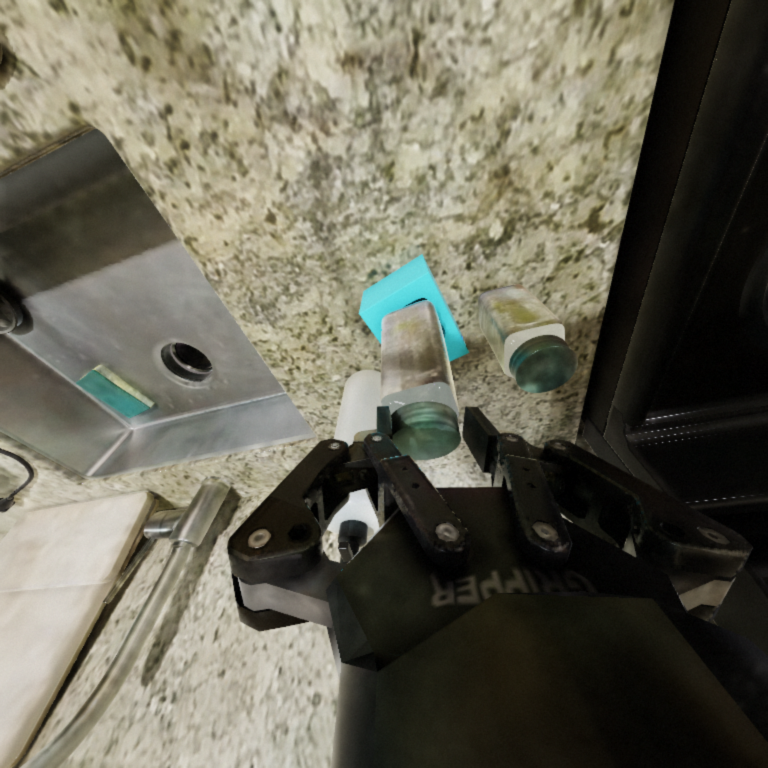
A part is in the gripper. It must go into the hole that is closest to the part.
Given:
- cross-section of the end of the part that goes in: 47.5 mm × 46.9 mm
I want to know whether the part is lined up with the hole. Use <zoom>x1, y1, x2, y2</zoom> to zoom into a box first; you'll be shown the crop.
<zoom>260, 210, 490, 440</zoom>
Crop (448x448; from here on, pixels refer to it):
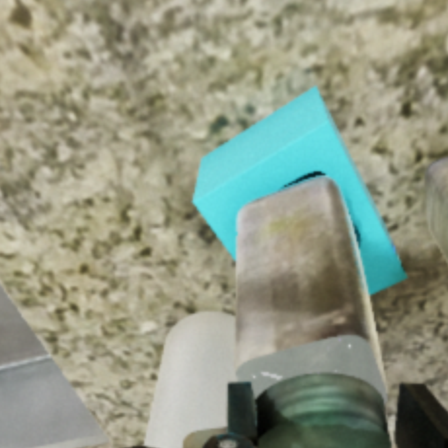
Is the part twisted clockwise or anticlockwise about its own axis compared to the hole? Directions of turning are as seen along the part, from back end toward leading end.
Clockwise
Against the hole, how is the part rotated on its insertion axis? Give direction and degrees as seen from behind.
Clockwise 9°
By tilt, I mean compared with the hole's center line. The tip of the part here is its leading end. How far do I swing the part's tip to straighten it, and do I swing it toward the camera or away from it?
9°, away from the camera
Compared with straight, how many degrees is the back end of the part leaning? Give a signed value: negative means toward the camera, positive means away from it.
+9°
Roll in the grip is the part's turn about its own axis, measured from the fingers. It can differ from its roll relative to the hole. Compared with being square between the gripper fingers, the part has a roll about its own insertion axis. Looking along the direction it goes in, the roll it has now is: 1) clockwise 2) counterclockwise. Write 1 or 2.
2
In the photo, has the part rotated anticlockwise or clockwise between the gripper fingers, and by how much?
It has rotated 24° anticlockwise between the fingers.
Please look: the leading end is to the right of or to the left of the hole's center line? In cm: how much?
0.05 cm left
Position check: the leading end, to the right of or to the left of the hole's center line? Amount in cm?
0.05 cm left
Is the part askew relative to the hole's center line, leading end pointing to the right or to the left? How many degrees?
0°
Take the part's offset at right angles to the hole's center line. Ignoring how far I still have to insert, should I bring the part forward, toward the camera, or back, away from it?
I should bring it back.
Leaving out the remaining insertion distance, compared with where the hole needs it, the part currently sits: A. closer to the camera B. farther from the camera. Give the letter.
A
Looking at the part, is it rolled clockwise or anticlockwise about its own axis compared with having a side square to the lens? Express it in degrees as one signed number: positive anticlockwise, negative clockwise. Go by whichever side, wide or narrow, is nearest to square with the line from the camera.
+11
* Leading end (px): (297, 227)
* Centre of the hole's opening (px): (299, 233)
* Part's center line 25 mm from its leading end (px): (302, 263)
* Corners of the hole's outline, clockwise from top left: (228, 218), (323, 163), (368, 247), (279, 291)
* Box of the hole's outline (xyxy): [228, 163, 368, 291]
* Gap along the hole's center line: 0.58 cm
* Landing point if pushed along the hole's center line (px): (296, 221)
